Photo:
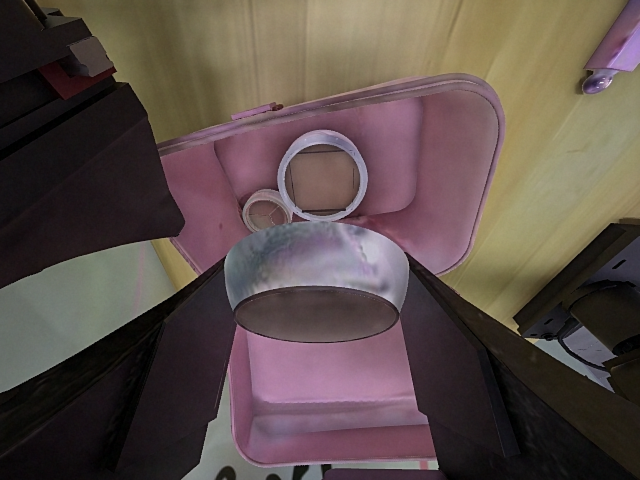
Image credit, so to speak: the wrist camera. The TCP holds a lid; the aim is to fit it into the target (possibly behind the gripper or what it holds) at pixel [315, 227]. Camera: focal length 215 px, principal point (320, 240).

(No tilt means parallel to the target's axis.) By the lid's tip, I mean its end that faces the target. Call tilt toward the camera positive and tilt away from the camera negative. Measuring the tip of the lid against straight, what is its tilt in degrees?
+15°

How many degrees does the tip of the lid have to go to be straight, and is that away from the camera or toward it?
15°, away from the camera

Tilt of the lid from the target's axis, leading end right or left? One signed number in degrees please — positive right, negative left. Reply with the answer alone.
-2

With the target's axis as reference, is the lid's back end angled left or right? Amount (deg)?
2 degrees right

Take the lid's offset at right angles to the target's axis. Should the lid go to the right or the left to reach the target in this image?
The left

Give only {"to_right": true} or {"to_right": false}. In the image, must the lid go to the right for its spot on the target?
{"to_right": false}

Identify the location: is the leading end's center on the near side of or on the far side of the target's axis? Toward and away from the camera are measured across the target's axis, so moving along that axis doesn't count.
near side

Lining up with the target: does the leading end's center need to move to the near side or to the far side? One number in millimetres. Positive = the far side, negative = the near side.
1.2

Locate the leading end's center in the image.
(316, 281)

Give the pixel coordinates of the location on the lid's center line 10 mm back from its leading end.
(316, 303)

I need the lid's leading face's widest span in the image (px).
184

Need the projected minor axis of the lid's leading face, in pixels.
91

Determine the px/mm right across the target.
1.7

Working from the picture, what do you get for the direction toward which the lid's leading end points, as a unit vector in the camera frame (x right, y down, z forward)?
[0.01, -0.79, 0.62]

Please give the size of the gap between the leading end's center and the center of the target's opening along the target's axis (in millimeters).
43.2

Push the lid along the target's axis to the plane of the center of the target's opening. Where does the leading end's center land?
(319, 226)
